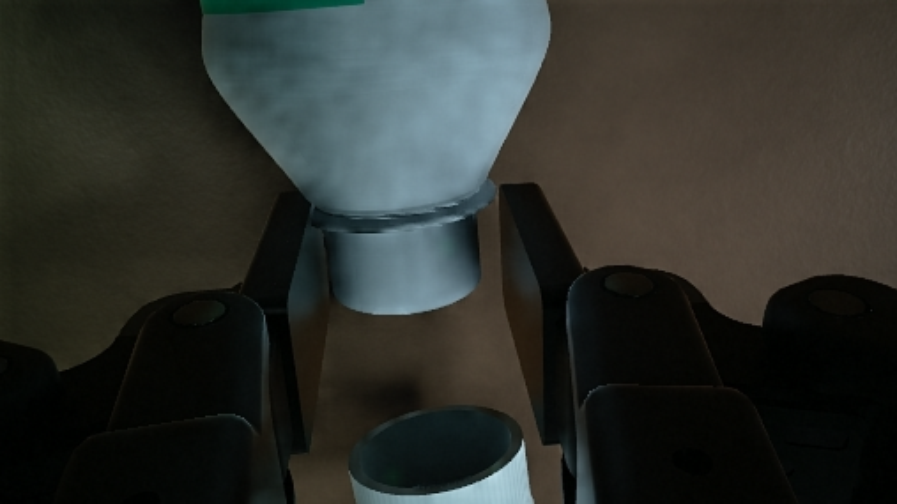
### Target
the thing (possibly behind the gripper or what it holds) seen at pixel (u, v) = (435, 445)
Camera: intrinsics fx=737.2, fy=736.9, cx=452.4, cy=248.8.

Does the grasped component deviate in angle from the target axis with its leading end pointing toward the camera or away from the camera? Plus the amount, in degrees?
away, 8°
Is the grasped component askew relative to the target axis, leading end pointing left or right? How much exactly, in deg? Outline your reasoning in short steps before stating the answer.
Leading end at (407, 283)
30 mm back along its center line: (385, 96)
If it were straight, that would be at (374, 95)
The difference has a component of 10.3 px right
At about 6.74 px/mm, that's 10.3 / 6.74 = 1.5 mm
Its tail end leans asin(1.5 / 30) = 3° that way, so its leading end points left
So: left, 3°
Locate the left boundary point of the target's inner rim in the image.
(359, 460)
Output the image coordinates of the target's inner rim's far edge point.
(429, 412)
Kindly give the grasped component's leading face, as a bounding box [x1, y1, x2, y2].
[333, 256, 481, 316]
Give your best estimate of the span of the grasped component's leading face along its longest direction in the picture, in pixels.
149 px
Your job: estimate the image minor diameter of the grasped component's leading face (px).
58 px
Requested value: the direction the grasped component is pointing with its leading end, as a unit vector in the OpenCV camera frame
[0.09, 0.93, 0.36]
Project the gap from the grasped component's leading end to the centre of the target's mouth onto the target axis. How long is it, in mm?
28.7 mm
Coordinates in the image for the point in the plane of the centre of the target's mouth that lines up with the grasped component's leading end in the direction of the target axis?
(435, 445)
